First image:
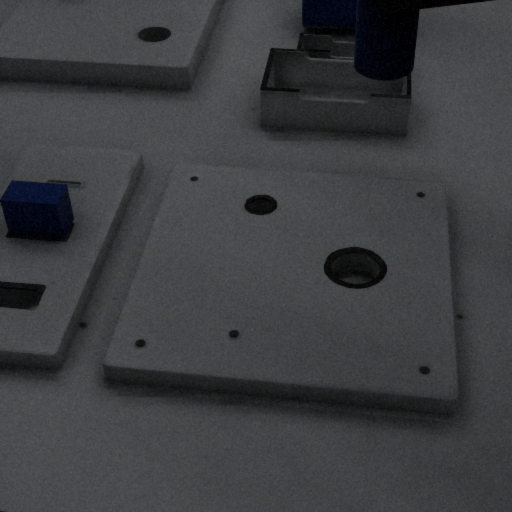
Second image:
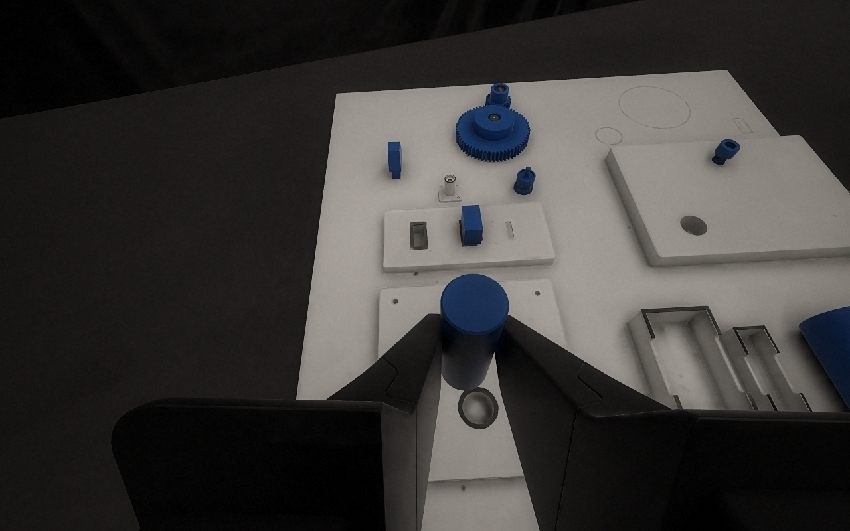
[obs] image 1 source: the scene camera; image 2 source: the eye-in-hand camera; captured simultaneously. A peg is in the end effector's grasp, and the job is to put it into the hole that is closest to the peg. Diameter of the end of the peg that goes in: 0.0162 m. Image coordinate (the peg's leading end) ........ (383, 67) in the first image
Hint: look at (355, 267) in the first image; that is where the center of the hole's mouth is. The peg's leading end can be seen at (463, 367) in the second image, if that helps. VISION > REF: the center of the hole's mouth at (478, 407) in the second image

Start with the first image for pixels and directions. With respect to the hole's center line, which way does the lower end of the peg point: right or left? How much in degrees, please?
right, 1 deg
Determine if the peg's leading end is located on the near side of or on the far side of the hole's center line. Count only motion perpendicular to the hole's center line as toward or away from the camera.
near side
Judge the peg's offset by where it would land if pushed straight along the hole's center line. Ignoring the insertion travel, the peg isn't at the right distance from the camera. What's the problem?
It's too close to the camera.
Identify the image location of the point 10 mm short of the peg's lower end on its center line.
(386, 33)
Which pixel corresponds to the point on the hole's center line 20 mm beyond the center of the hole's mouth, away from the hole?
(359, 223)
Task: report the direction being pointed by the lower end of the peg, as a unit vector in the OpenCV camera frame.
[0.03, 0.75, 0.66]
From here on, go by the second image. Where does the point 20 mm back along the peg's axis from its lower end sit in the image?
(466, 346)
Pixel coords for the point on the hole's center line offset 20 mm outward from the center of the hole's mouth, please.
(481, 399)
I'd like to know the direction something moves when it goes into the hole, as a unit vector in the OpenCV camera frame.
[0.04, 0.53, 0.85]
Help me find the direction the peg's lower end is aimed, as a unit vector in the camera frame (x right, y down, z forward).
[0.04, 0.54, 0.84]
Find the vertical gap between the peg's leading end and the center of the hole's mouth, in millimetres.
85.0 mm
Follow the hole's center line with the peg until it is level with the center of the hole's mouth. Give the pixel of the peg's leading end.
(456, 413)
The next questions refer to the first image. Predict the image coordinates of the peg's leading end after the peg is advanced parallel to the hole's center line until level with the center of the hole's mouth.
(361, 291)
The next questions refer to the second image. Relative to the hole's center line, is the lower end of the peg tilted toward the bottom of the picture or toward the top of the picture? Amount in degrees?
down, 1 deg
